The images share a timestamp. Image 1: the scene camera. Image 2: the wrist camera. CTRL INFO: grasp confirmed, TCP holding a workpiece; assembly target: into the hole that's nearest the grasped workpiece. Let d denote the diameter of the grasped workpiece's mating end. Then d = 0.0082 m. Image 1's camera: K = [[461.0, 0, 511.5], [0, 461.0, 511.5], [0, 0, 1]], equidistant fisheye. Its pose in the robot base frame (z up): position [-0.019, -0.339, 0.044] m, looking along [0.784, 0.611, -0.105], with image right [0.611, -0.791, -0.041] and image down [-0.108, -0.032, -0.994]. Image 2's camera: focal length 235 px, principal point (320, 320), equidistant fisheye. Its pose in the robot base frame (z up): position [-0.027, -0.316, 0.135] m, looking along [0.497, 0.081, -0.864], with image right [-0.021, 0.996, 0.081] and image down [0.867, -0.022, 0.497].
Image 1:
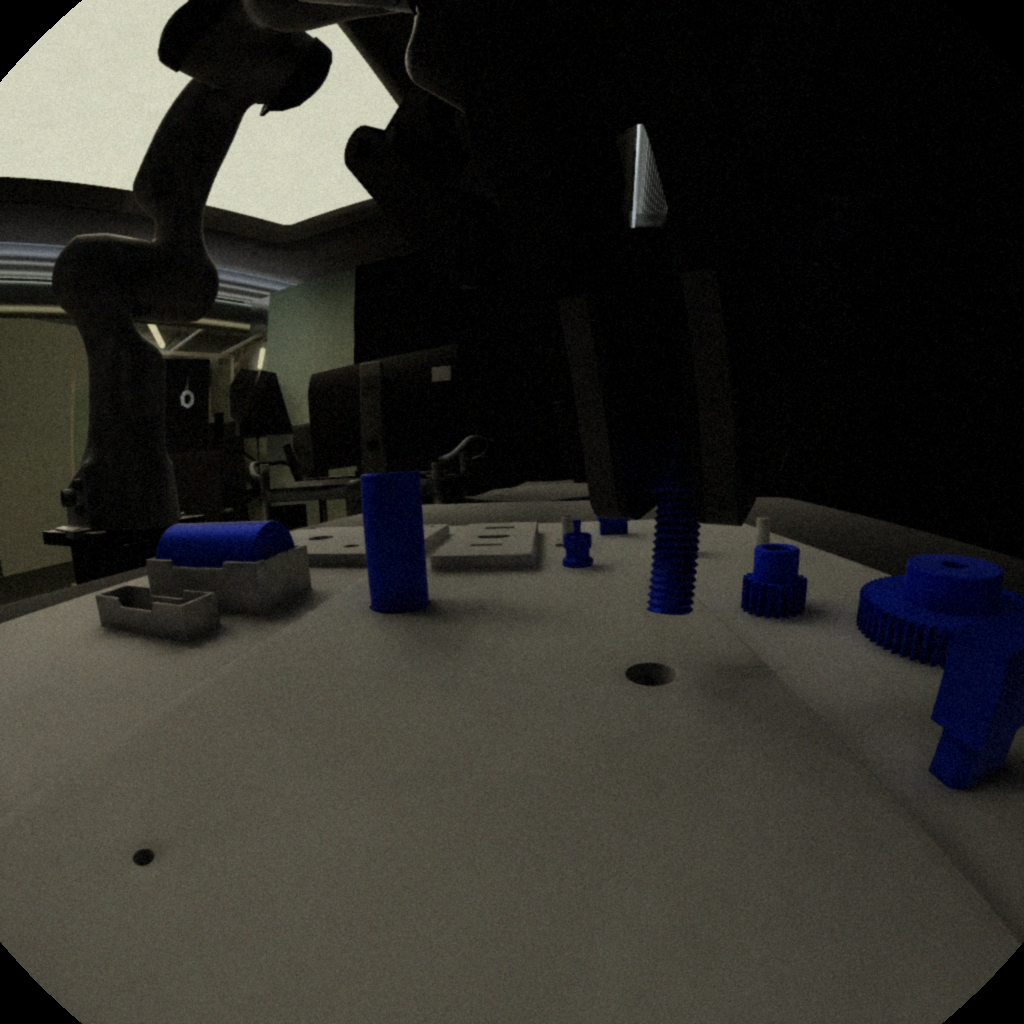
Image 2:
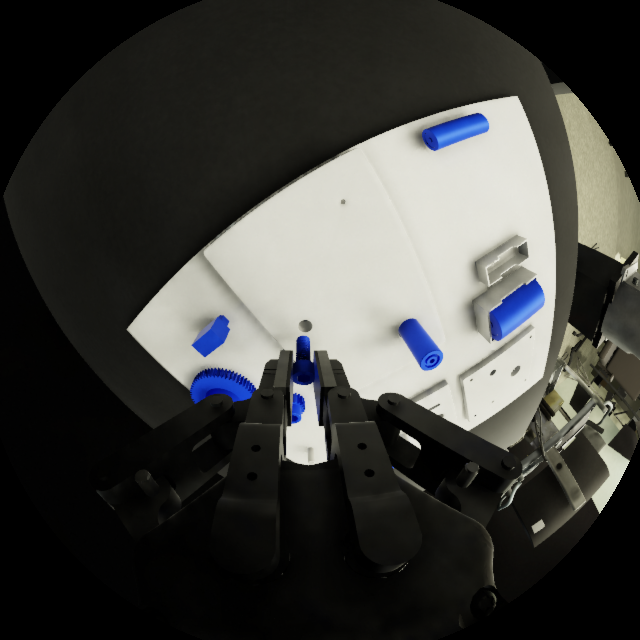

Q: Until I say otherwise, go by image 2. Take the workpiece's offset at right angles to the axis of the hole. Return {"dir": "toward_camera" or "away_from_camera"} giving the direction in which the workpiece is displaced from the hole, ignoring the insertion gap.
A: {"dir": "away_from_camera"}
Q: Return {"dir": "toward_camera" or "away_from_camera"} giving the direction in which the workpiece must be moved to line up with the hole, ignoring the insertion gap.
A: {"dir": "toward_camera"}
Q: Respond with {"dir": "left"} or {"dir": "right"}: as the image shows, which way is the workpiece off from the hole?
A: {"dir": "left"}
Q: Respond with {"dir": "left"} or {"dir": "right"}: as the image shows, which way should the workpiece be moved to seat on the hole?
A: {"dir": "right"}
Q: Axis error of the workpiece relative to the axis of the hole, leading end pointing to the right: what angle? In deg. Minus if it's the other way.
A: 1.2
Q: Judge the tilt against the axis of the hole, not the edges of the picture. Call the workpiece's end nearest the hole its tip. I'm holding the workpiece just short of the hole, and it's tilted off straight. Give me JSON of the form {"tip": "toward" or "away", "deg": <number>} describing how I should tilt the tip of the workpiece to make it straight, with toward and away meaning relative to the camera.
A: {"tip": "away", "deg": 10.5}
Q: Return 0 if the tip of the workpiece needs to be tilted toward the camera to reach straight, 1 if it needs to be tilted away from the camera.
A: 1
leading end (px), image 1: (669, 611)
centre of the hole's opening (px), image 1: (651, 673)
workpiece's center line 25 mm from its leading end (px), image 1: (681, 466)
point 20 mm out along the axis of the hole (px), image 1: (656, 562)
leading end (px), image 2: (303, 340)
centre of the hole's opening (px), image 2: (305, 326)
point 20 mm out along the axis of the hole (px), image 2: (306, 344)
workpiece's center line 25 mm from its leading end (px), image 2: (303, 373)
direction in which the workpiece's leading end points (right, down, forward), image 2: [-0.06, -0.65, 0.76]
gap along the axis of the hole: 10.8 mm
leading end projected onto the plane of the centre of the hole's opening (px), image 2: (302, 330)
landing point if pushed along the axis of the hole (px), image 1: (665, 667)
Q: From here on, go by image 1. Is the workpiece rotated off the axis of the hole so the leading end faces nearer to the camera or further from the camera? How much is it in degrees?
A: nearer, 9.7 degrees
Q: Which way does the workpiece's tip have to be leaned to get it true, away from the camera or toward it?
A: Away
